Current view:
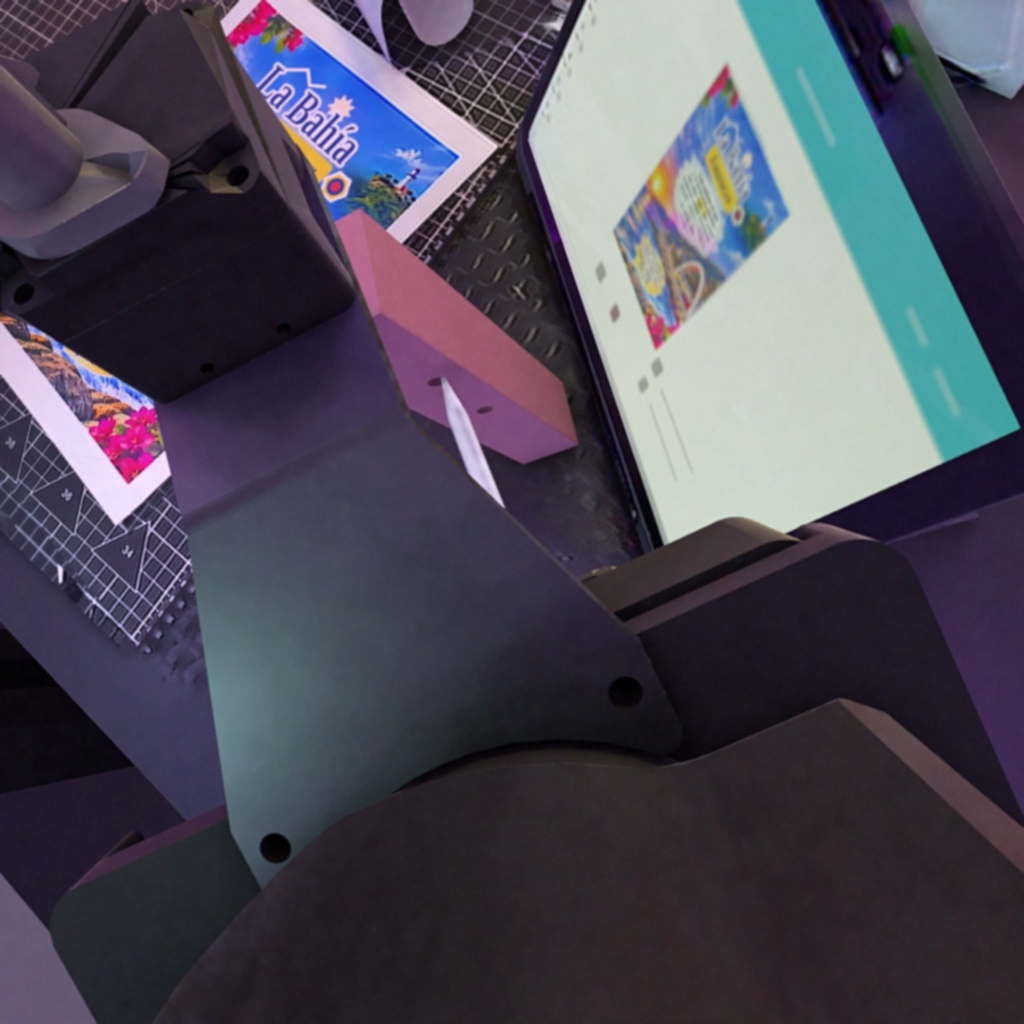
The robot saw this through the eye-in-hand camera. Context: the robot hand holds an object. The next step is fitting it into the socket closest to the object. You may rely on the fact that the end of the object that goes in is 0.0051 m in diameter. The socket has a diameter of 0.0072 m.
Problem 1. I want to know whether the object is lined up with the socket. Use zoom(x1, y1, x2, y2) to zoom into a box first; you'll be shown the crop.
zoom(370, 320, 490, 440)
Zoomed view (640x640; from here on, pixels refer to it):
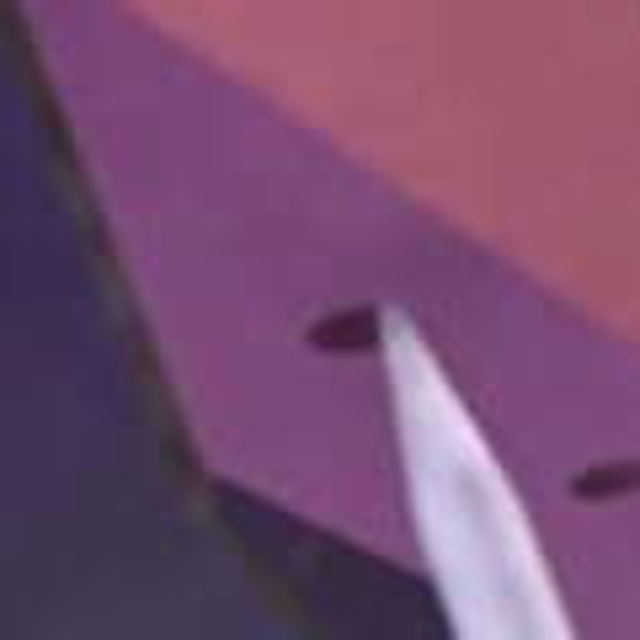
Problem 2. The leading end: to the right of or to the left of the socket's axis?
Right
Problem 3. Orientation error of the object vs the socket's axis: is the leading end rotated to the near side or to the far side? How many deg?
21 degrees to the far side
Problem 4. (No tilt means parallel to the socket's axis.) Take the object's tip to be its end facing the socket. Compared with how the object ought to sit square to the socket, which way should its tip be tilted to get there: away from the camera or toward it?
Toward it
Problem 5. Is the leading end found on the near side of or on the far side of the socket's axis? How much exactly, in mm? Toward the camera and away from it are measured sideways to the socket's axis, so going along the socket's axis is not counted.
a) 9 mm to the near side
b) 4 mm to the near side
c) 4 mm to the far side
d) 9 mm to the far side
a
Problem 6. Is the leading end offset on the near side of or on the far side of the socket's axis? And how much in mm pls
9 mm to the near side
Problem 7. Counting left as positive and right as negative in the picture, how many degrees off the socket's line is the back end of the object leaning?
-6°
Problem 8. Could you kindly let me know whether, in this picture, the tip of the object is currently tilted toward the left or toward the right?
The tip is tilted toward the left.
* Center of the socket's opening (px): (358, 330)
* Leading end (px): (387, 307)
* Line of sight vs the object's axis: 44 degrees
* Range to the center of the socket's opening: 25.6 cm
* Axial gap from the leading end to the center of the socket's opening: 3 mm
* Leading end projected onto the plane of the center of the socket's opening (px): (378, 262)
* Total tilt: 22 degrees
